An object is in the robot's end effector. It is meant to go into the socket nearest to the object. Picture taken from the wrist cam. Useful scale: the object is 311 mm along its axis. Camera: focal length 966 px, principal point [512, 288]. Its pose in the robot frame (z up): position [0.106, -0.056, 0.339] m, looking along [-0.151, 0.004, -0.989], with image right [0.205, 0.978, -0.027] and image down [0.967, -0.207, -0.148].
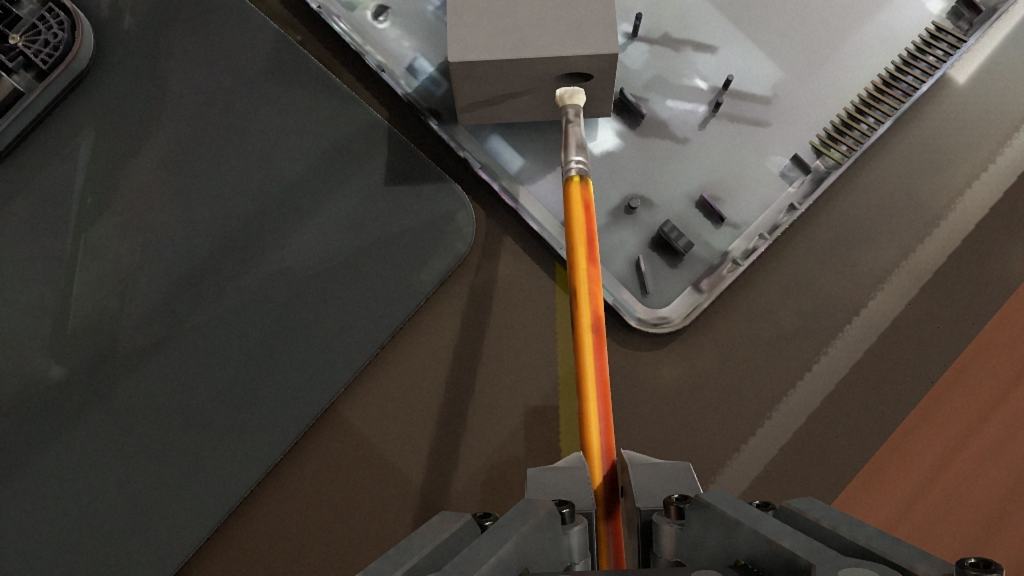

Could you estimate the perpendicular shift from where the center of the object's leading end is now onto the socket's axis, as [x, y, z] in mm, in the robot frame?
[0.6, 1.5, -1.6]

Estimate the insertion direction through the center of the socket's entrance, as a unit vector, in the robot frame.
[-0.96, 0.16, -0.21]

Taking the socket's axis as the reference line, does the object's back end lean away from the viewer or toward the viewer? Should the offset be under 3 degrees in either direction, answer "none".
toward

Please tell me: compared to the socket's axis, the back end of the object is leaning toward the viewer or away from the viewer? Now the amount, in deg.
toward, 18 degrees

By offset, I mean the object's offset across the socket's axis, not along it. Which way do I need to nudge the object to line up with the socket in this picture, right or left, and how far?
Right, 1.5 mm

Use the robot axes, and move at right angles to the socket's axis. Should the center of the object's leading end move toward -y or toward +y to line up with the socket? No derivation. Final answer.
+y
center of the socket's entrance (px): [573, 78]
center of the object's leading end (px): [569, 87]
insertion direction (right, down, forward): [-0.04, -0.93, 0.35]
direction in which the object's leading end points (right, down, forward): [-0.01, -0.78, 0.63]
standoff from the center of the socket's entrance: 4.5 mm
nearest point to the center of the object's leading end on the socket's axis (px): [574, 90]
